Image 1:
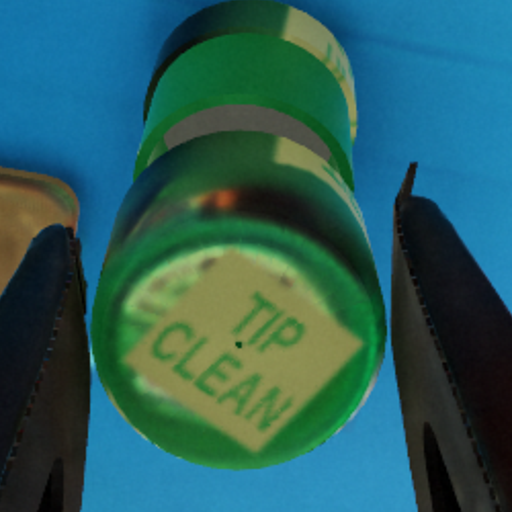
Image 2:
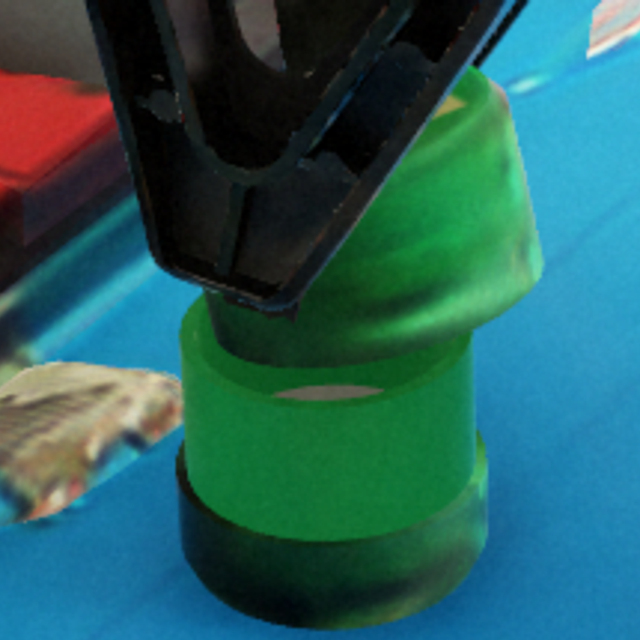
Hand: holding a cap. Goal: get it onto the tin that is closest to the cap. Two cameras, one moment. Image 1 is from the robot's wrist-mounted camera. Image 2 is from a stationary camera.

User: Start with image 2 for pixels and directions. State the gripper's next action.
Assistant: Tilt the cap's back end 10° to the right and 9° nearer to the camera, pivoting on its leading end. Move the cap 4.7 mm to the left and 2.2 mm further from the camera. Then slide it straight on.

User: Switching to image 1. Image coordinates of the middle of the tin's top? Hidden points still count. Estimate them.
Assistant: (242, 189)

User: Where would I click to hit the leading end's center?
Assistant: (239, 254)

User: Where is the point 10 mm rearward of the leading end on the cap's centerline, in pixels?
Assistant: (239, 303)

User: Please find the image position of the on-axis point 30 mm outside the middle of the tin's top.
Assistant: (221, 409)

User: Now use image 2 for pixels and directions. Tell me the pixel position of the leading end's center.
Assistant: (377, 294)

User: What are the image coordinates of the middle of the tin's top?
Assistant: (325, 329)

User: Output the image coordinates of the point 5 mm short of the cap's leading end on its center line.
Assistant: (366, 242)

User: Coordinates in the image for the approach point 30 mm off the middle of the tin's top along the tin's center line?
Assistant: (314, 30)

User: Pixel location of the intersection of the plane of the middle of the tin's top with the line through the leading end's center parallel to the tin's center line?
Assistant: (379, 340)

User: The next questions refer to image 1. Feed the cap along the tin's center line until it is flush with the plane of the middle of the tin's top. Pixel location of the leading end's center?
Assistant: (241, 225)

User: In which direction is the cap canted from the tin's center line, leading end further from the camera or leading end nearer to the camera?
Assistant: Further

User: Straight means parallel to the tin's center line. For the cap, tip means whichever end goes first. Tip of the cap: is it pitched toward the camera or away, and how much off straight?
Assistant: Away, 13°
